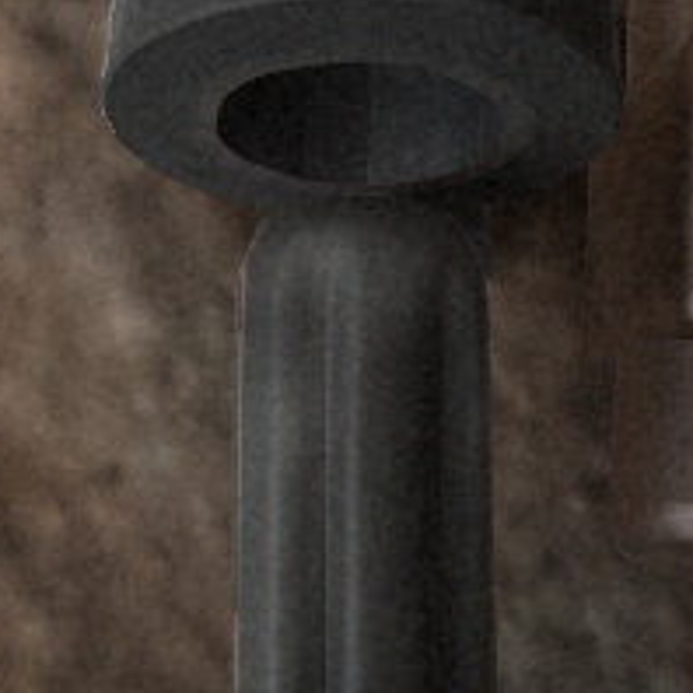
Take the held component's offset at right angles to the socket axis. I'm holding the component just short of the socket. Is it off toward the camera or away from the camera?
It's off away from the camera.

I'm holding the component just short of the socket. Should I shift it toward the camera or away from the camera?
I should shift it toward the camera.

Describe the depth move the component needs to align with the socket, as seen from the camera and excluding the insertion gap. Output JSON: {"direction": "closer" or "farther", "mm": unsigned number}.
{"direction": "closer", "mm": 2.6}
